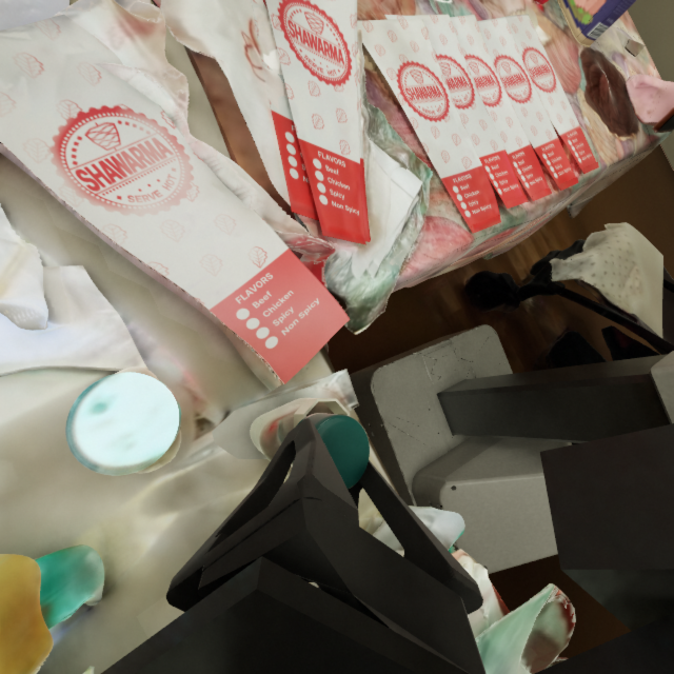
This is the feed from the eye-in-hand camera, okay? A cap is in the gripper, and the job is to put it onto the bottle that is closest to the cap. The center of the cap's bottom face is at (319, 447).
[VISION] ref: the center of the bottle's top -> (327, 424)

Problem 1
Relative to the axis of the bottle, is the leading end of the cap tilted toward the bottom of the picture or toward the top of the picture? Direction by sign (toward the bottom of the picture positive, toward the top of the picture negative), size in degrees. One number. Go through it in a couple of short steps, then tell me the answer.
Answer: Leading end at (319, 447)
20 mm back along its center line: (339, 452)
If it were straight, that would be at (334, 450)
The difference has a component of 1.6 px toward the bottom of the picture
At about 2.2 px/mm, that's 1.6 / 2.2 = 0.7 mm
Its tail end leans asin(0.7 / 20) = 2° that way, so its leading end points toward the top of the picture
Answer: -2

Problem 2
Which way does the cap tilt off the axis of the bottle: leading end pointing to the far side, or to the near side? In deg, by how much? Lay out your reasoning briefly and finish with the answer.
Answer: If it were straight, the cap would be seen about 22° from end-on
It's seen about 30° from end-on
Its tail end leans 30 - 22 = 8° to the far side, so its leading end points to the near side
Answer: near side, 8°

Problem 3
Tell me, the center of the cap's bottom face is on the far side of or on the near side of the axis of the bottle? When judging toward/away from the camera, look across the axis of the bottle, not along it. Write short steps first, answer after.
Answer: Leading end at (319, 447), bottle at (327, 424)
Gap along the axis ≈ 4.9 mm
Pushed straight on, it lands at (315, 446)
Its miss has a component of 8.7 px to the near side
Scale that way ≈ 1.69 px/mm
Offset = 8.7 / 1.69 = 5.1 mm
Answer: near side
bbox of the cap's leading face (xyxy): [288, 412, 347, 482]
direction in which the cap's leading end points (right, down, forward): [-0.52, 0.14, 0.84]
